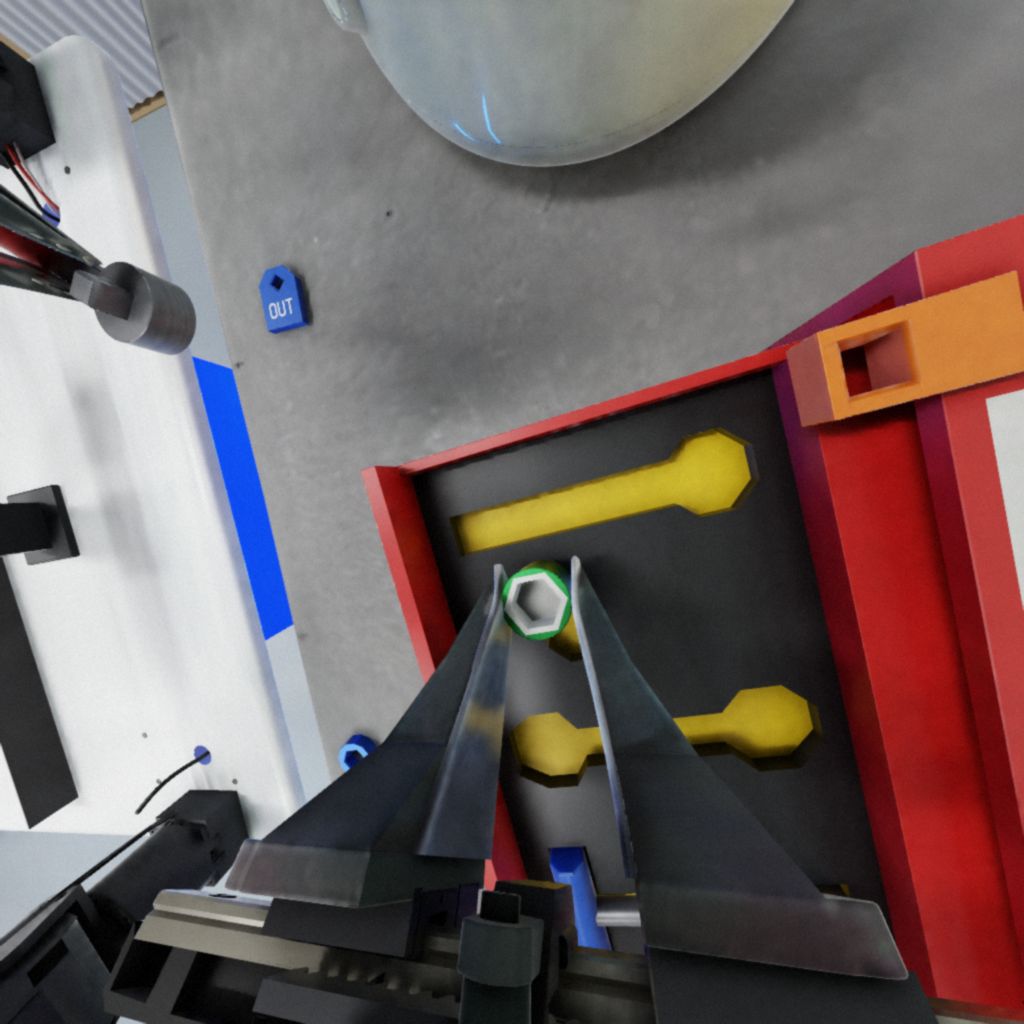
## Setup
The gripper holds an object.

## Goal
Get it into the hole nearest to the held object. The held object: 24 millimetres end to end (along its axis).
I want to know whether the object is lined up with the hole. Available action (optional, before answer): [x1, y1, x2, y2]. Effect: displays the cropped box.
[410, 450, 630, 670]
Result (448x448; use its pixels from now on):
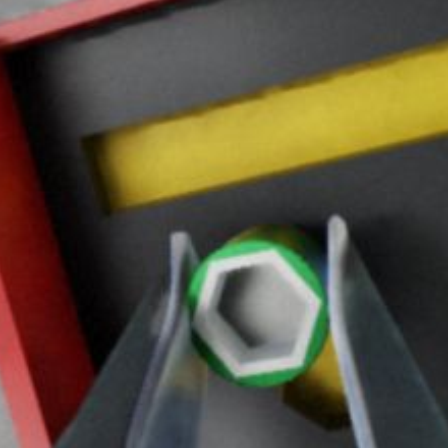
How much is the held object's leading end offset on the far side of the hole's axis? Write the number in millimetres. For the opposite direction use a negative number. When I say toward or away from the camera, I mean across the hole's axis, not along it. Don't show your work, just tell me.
-15
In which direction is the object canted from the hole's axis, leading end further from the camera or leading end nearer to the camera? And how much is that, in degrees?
9° further
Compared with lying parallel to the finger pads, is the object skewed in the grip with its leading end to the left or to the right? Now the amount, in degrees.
0°
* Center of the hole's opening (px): (337, 367)
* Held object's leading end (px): (274, 284)
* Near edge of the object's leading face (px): (282, 224)
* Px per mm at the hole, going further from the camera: 5.0
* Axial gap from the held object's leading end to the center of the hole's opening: 4 mm
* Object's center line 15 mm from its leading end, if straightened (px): (266, 315)
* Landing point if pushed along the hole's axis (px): (276, 277)
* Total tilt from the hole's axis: 9°
